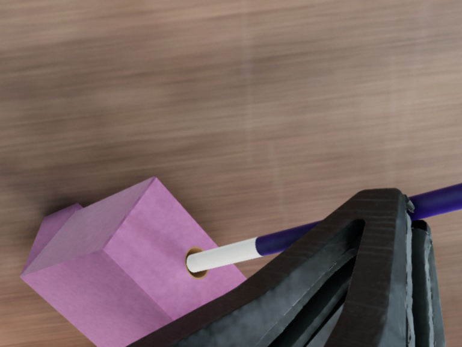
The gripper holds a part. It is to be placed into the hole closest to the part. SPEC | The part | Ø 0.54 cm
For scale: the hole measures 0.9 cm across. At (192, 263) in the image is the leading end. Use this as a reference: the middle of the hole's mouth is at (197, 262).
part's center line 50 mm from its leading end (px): (339, 226)
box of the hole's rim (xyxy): [185, 248, 207, 277]
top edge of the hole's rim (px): (193, 248)
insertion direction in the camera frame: [-0.71, 0.28, 0.65]
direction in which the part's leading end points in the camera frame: [-0.76, 0.28, 0.59]
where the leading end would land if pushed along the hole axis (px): (190, 263)
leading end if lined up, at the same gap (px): (199, 262)

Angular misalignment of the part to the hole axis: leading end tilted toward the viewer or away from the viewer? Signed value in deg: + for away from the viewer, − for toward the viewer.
-4

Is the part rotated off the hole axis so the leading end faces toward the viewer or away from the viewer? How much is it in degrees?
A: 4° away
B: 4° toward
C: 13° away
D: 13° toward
B

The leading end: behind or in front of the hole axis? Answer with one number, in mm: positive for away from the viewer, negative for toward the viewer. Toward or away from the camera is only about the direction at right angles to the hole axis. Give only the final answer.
-3
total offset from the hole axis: 3 mm
